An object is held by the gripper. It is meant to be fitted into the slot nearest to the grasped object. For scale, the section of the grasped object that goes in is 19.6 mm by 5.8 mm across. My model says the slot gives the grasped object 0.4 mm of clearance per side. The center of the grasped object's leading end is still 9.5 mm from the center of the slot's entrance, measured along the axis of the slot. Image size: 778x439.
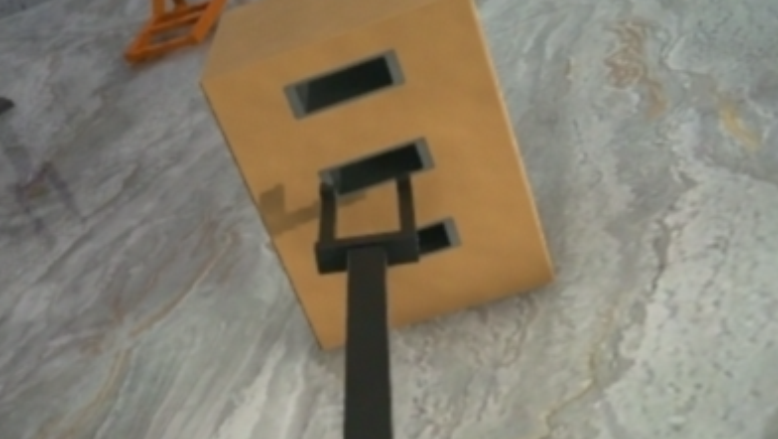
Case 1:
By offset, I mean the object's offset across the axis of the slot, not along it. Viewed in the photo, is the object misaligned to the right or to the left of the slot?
Left
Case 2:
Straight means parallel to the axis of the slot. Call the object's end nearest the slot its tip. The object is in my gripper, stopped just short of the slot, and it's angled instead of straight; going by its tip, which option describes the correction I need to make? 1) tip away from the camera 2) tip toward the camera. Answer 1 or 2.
2
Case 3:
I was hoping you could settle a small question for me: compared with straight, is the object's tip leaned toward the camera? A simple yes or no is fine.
No
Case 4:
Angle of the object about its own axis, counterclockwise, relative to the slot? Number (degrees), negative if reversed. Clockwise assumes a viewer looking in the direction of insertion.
-12
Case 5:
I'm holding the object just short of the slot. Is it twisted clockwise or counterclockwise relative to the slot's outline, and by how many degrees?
Clockwise, 12 degrees.
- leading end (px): (366, 188)
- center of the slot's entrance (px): (376, 169)
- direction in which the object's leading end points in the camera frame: [-0.01, -0.50, 0.86]
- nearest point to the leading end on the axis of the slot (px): (376, 188)
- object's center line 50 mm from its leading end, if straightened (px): (367, 311)
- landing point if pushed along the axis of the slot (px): (366, 169)
